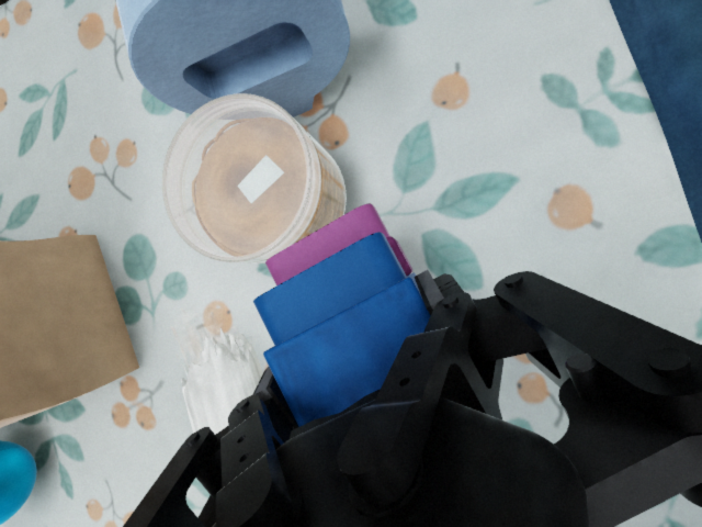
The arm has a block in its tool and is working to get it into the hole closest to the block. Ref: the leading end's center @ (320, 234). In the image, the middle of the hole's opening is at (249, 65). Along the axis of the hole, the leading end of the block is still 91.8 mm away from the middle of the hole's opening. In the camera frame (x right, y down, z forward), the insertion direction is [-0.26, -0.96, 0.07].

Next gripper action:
Swing the block's back end 12° left and 2° to the far side, pivoting on its leading end. Roll it 3° counterclockwise, as seen from its back end. Move the block 13.0 mm left. Then push it straight in.
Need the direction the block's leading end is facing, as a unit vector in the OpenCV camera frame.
[-0.46, -0.89, 0.09]
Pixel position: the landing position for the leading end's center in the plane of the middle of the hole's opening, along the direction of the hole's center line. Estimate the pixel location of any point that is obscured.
(275, 61)
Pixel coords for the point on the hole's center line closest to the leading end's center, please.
(294, 240)
